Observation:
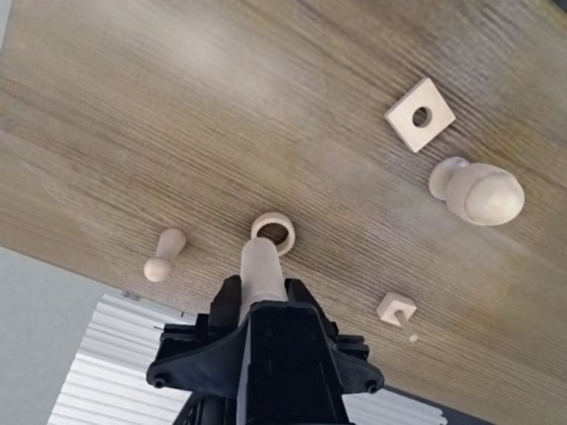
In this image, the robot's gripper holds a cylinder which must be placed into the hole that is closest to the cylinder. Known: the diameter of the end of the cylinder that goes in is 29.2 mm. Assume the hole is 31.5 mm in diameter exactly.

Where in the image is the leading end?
(259, 253)
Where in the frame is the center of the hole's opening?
(273, 238)
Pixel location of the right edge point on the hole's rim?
(290, 237)
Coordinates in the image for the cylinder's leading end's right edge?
(277, 252)
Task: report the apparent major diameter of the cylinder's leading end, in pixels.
35 px
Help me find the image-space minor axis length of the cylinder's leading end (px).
32 px
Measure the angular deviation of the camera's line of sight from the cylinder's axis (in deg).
22.7°
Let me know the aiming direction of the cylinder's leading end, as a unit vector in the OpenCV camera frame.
[-0.10, -0.26, 0.96]
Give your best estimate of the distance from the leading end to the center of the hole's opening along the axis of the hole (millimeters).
30.1 mm
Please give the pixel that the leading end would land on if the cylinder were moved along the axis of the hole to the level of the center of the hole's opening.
(259, 237)
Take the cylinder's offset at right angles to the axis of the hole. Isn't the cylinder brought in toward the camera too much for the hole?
Yes
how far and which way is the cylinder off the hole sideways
12.8 mm left
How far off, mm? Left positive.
12.8 mm
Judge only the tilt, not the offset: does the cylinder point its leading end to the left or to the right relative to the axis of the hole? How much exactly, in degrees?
left, 1.8°
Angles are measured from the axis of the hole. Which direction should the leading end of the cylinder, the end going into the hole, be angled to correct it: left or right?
right
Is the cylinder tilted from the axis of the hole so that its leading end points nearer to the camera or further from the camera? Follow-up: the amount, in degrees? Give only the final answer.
further, 7.6°
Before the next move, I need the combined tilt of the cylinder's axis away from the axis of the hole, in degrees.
7.8°
